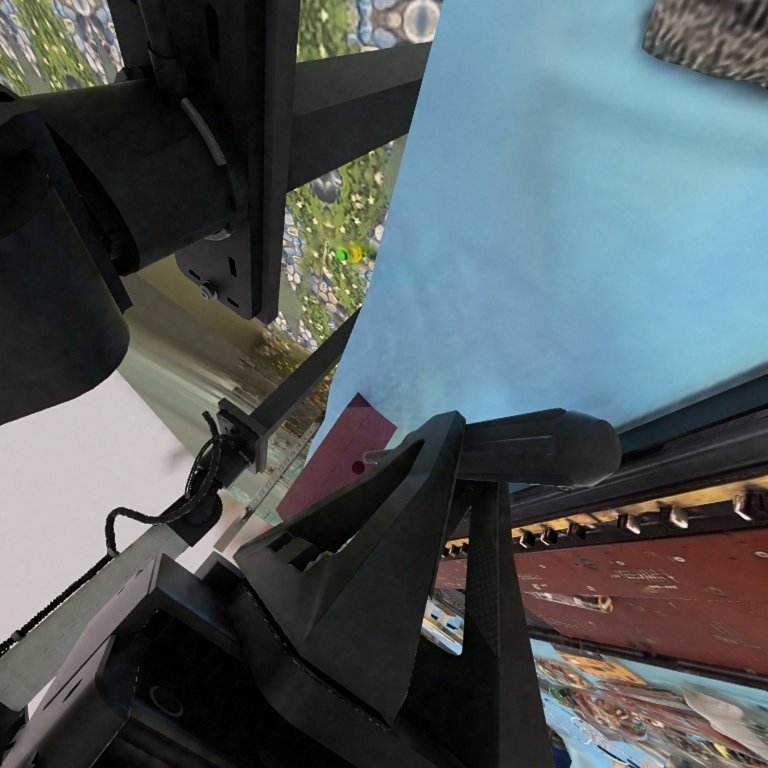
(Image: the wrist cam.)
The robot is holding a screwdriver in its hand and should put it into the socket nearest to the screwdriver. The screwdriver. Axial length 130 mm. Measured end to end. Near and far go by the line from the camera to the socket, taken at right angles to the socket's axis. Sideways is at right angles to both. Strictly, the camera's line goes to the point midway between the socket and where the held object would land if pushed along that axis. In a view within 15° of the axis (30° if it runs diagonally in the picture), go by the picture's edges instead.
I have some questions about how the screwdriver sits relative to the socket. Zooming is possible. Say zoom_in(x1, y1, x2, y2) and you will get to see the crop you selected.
zoom_in(320, 400, 420, 500)
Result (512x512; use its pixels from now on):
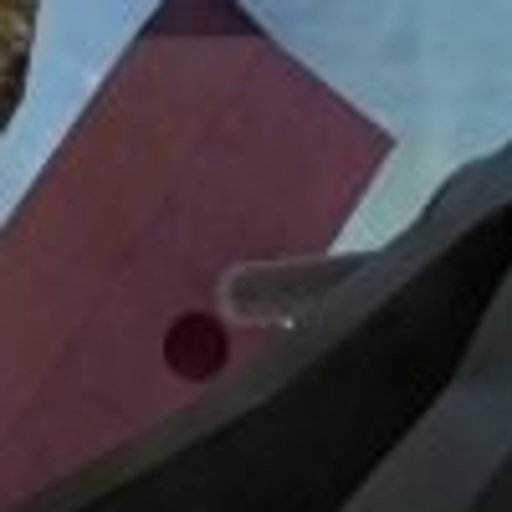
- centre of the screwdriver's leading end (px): [237, 294]
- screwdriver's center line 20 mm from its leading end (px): [323, 289]
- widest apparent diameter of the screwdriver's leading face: 59 px
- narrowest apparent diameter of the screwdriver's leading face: 52 px
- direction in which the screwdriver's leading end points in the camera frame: [-0.47, 0.21, 0.85]
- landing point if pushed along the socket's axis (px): [169, 273]
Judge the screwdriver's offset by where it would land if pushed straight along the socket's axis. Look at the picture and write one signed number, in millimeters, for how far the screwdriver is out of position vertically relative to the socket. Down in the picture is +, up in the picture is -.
-7.0 mm
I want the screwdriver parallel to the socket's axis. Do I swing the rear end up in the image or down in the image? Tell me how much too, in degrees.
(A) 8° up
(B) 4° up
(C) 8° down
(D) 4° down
C
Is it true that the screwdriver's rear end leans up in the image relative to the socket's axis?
yes
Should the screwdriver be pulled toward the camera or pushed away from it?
pushed
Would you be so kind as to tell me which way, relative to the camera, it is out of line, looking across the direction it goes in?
Toward the camera
